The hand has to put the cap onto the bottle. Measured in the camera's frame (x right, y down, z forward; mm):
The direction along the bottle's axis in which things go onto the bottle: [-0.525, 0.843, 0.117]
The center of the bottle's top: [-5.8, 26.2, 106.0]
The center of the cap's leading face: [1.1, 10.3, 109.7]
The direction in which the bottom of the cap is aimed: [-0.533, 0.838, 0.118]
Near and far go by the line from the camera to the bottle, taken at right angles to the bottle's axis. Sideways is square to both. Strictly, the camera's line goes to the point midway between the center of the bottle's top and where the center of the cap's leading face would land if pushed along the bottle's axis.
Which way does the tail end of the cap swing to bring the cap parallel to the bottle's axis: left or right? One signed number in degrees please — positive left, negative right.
1

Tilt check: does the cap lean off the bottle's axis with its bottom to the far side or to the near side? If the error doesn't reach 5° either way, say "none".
none

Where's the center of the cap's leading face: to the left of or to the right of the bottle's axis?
left

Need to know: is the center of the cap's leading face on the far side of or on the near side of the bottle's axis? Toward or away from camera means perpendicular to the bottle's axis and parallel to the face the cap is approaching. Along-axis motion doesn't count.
far side
